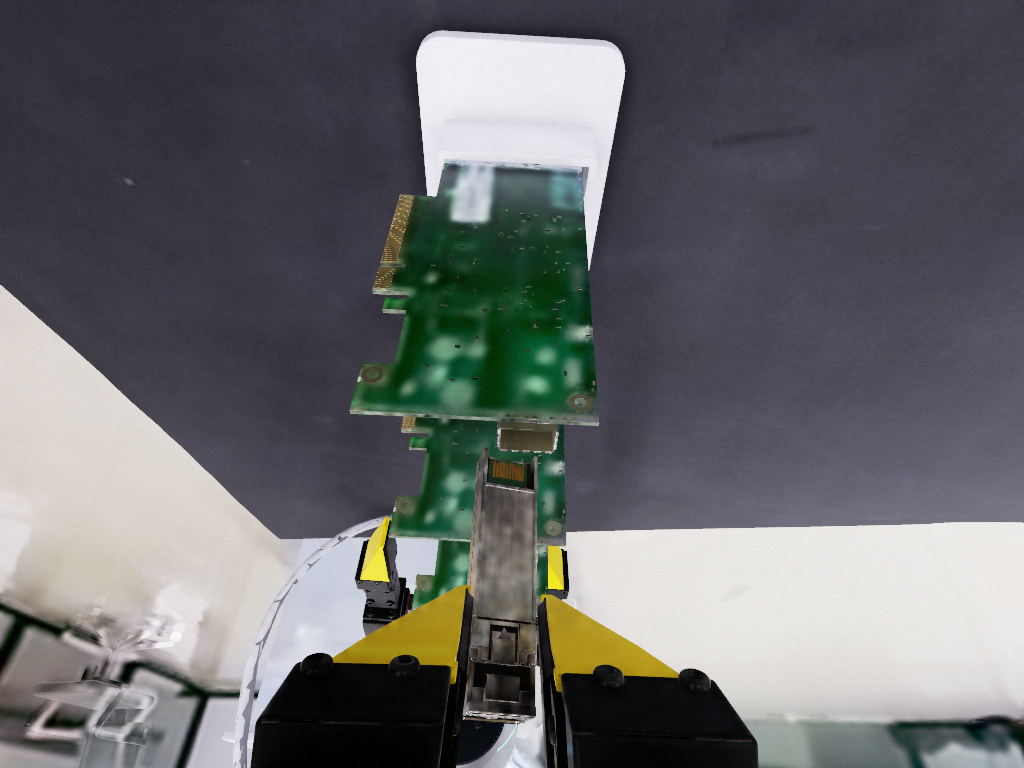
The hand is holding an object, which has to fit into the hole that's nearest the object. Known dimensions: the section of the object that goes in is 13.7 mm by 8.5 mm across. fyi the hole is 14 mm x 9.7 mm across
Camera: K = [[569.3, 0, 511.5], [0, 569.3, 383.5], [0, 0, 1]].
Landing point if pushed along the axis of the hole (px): (508, 436)
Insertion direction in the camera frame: [0.04, -0.78, 0.63]
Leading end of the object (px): (507, 457)
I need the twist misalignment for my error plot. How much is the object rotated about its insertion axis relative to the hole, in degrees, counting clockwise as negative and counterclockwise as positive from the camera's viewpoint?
-15°
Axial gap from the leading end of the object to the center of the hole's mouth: 6.3 mm
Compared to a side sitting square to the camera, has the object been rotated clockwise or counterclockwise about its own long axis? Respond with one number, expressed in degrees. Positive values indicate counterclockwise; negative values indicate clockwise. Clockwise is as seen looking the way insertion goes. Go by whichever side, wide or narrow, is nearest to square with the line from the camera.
-15
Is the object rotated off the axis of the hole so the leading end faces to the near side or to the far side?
Near side
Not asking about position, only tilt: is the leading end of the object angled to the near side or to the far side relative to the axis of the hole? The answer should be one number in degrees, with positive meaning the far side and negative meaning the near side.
-3
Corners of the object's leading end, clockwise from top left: (485, 444), (538, 453), (528, 468), (476, 460)
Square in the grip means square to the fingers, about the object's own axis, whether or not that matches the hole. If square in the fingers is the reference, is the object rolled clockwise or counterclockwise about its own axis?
Clockwise
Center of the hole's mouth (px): (527, 440)
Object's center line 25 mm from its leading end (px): (502, 555)
